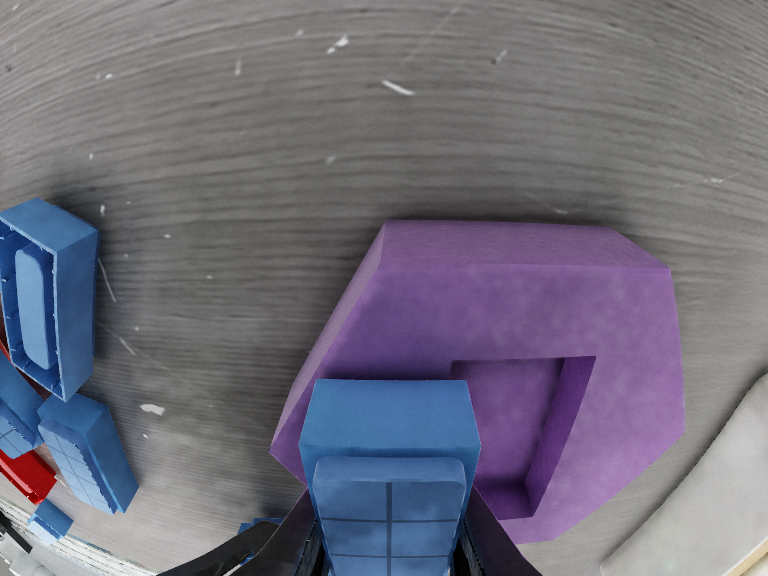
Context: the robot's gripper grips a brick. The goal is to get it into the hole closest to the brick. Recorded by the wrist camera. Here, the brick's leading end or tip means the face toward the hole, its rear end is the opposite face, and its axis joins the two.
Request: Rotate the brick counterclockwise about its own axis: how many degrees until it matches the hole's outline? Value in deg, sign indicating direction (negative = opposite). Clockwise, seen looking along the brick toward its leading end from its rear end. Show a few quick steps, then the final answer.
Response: Across its leading end, its midline runs from (329, 472) to (451, 473)
Matched to the hole, that would run from (329, 472) to (451, 473)
So it's rolled about 0°
Final answer: 0
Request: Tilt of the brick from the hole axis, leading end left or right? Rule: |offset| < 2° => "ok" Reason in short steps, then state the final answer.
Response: Leading end at (390, 474)
20 mm back along its center line: (389, 540)
If it were straight, that would be at (387, 541)
The difference has a component of 1.5 px right
At about 4.41 px/mm, that's 1.5 / 4.41 = 0.3 mm
Its rear end leans asin(0.3 / 20) = 1° that way, so its leading end points left
Final answer: ok
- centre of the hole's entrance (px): (503, 458)
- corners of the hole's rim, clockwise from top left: (451, 360), (596, 355), (533, 516), (430, 523)
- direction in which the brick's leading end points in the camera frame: [0.03, -0.41, 0.91]
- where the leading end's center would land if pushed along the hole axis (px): (390, 468)
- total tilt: 1°
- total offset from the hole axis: 29.6 mm
